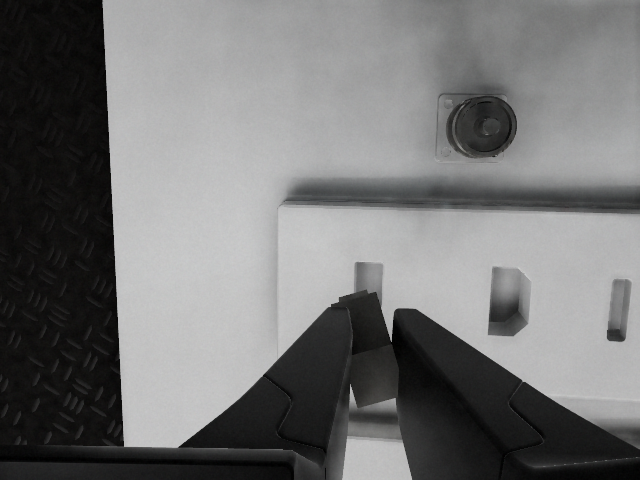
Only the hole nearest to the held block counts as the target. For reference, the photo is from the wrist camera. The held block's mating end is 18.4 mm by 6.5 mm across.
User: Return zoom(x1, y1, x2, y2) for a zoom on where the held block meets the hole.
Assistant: zoom(280, 220, 480, 420)
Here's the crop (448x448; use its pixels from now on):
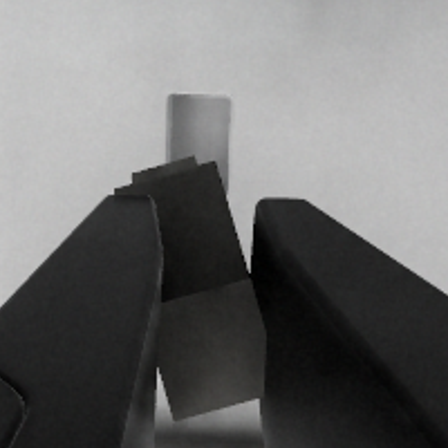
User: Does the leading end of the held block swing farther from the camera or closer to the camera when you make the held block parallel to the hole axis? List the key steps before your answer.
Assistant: Leading end at [188, 252]
20 mm back along its center line: [205, 324]
If it were straight, that would be at [178, 330]
The difference has a component of 9.7 px closer to the camera
At about 11.39 px/mm, that's 9.7 / 11.39 = 0.9 mm
Its rear end leans asin(0.9 / 20) = 3° that way, so its leading end points farther from the camera
Answer: Closer
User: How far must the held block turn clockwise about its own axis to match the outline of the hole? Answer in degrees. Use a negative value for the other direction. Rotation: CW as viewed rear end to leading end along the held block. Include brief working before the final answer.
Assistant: Across its leading end, its midline runs from [156, 261] to [220, 243]
Matched to the hole, that would run from [155, 251] to [221, 252]
So it's rolled about 17° counterclockwise
Answer: 17
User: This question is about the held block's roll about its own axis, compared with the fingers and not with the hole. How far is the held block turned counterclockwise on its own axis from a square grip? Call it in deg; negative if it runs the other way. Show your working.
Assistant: Across its leading end, its midline runs from [156, 261] to [220, 243]
Square in the fingers, that would run from [155, 251] to [221, 253]
So it's rolled about 17° counterclockwise
Answer: 17
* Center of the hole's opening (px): [196, 173]
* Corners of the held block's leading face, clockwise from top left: [130, 173], [194, 155], [244, 329], [181, 347]
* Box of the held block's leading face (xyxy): [130, 155, 244, 347]
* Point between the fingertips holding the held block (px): [189, 255]
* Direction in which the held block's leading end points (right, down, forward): [0.00, -0.14, 0.99]
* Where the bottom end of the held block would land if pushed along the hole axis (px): [197, 174]
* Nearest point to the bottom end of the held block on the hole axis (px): [187, 250]
